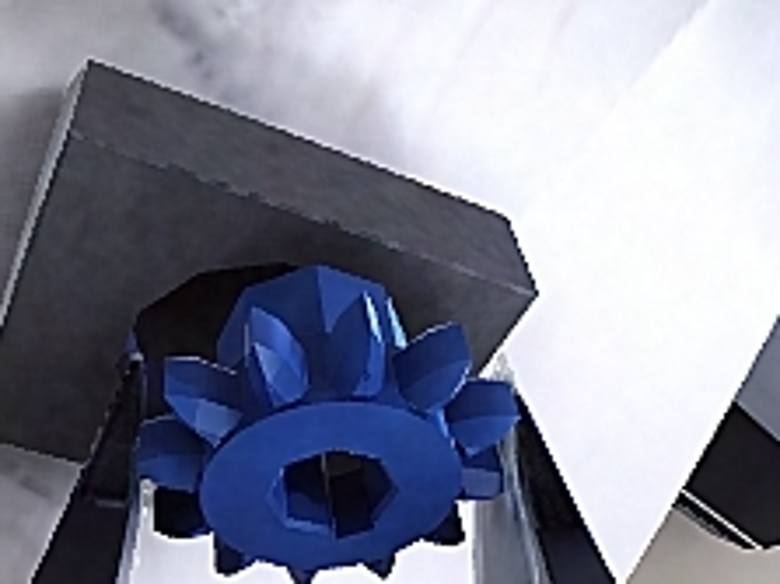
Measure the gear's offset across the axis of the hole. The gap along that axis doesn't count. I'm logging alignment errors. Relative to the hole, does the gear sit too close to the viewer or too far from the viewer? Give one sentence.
It sits too close to the viewer.
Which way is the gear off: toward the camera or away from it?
Toward the camera, 13.0 mm.
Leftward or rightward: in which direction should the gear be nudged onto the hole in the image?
Leftward
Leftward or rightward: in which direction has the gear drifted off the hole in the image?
Rightward
